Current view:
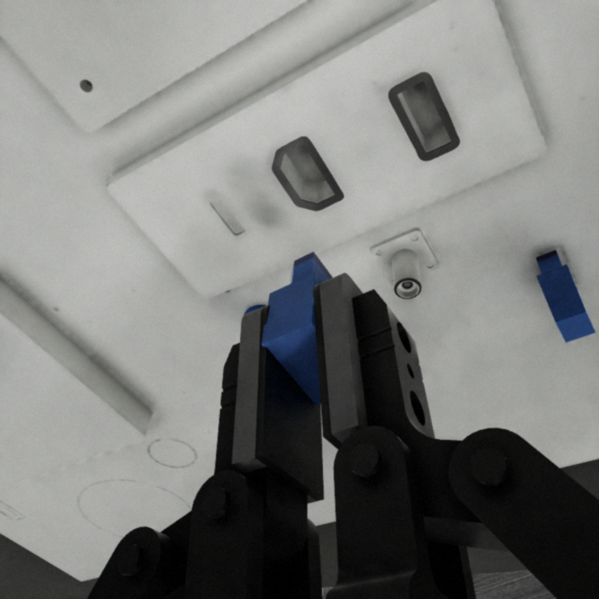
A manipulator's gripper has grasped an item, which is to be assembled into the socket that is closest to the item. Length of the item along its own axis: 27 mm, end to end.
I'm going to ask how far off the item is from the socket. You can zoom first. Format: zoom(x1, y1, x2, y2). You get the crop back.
zoom(140, 120, 460, 440)
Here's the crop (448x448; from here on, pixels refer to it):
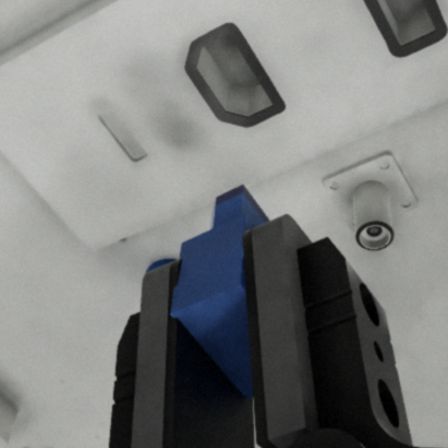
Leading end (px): (250, 230)
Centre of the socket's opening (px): (231, 80)
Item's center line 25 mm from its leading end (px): (244, 336)
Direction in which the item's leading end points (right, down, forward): [0.06, -0.65, 0.76]
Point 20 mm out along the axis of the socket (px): (225, 135)
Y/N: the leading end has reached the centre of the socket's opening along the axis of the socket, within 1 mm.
No
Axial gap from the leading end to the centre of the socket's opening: 43 mm
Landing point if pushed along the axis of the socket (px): (259, 97)
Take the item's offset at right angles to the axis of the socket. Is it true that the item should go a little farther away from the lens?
No
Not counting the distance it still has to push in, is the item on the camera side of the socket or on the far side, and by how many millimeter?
On the far side, 3 mm.
